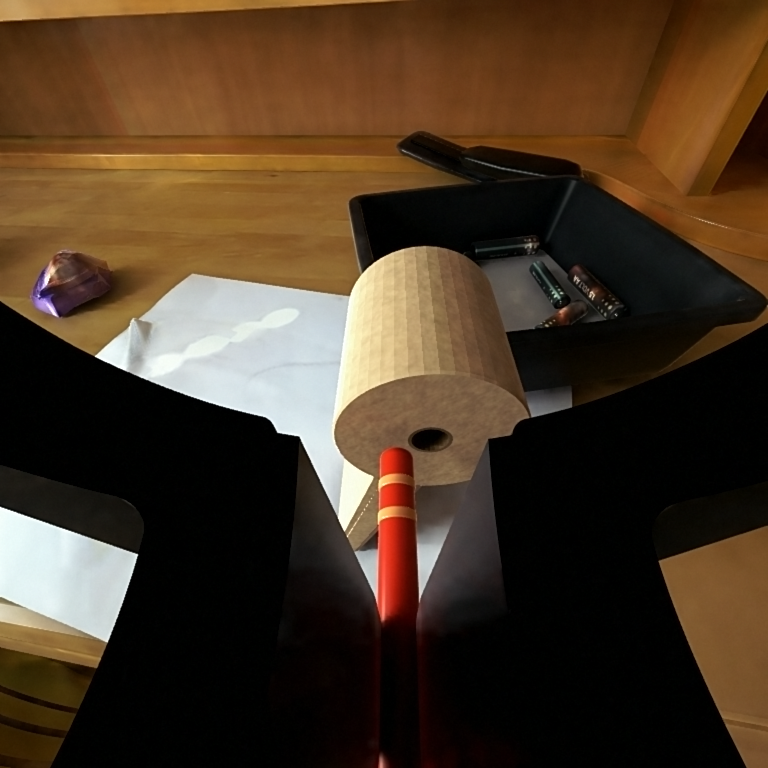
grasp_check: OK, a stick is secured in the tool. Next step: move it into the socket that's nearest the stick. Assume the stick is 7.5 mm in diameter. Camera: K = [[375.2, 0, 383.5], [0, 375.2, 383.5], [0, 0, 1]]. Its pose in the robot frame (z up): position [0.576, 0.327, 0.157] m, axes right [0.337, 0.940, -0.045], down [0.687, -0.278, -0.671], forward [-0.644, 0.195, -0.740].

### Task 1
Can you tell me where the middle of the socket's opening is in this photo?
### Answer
(430, 440)
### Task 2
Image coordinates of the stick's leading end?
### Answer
(396, 453)
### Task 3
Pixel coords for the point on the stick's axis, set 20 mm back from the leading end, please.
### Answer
(397, 547)
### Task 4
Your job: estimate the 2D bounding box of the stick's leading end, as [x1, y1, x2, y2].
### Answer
[380, 444, 413, 461]
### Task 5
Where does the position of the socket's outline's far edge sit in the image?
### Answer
(430, 450)
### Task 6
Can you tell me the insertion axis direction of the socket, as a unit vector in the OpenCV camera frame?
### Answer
[0.02, -0.74, 0.67]
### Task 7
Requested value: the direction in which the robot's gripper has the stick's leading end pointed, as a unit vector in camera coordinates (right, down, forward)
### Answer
[0.01, -0.75, 0.66]
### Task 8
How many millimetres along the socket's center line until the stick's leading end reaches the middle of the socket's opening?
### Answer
5.7 mm
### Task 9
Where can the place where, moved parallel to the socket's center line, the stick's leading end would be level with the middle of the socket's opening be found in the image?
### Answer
(396, 431)
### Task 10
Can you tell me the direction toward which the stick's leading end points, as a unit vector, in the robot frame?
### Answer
[-0.94, 0.35, 0.02]
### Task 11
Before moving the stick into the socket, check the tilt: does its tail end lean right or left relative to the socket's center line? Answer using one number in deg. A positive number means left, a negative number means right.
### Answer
0
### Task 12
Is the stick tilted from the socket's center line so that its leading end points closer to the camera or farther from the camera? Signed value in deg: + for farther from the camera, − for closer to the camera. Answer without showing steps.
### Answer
-1
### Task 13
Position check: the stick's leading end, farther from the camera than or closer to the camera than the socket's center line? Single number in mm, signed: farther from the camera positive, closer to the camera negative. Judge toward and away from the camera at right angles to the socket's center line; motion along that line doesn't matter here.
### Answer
-4.0
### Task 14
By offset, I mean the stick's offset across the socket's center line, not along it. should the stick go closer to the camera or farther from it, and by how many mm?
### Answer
farther from the camera, 4.0 mm
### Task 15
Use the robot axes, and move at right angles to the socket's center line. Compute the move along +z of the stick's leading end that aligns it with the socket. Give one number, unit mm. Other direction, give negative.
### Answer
-3.7
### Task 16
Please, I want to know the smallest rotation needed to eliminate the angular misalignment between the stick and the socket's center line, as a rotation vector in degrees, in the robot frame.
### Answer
[0, -1, 0]
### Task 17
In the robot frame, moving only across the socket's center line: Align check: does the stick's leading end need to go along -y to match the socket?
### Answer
No
